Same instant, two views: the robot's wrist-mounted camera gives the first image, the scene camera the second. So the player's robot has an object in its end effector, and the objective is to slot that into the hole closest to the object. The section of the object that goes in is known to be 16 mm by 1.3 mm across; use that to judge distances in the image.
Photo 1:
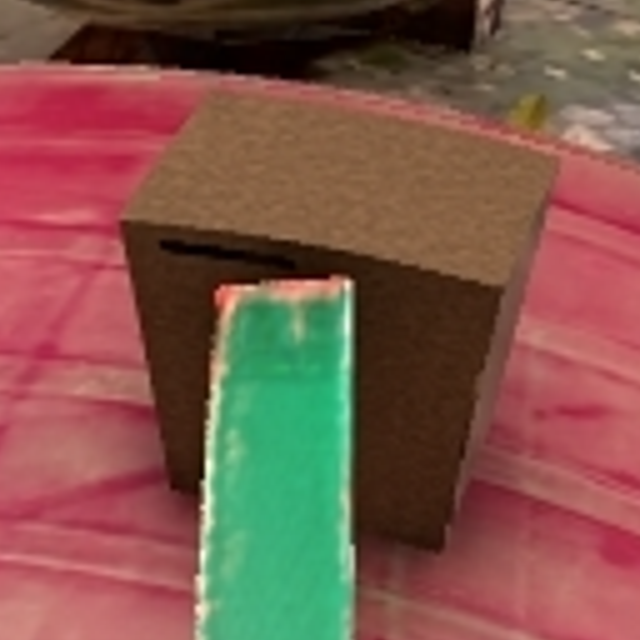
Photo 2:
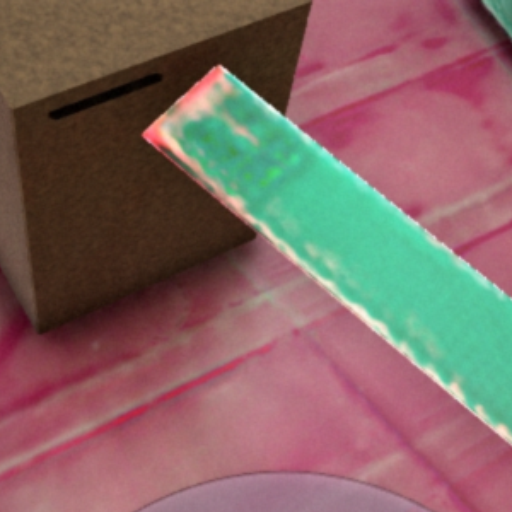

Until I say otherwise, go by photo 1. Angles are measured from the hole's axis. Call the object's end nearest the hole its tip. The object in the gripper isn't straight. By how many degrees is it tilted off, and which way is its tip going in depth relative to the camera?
8°, tip away from the camera
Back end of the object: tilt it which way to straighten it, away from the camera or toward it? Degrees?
Away from the camera, 8°
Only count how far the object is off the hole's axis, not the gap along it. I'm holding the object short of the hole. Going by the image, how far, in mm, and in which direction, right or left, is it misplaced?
8 mm, right
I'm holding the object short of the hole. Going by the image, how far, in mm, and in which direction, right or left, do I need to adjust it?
8 mm, left
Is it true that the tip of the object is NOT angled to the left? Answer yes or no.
no
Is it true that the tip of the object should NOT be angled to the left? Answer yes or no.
yes
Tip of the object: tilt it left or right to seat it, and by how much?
Right by 16°
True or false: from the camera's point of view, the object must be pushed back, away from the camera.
True
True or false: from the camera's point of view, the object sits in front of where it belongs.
True
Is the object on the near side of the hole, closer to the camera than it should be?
Yes
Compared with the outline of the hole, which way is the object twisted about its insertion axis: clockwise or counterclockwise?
It's twisted counterclockwise.
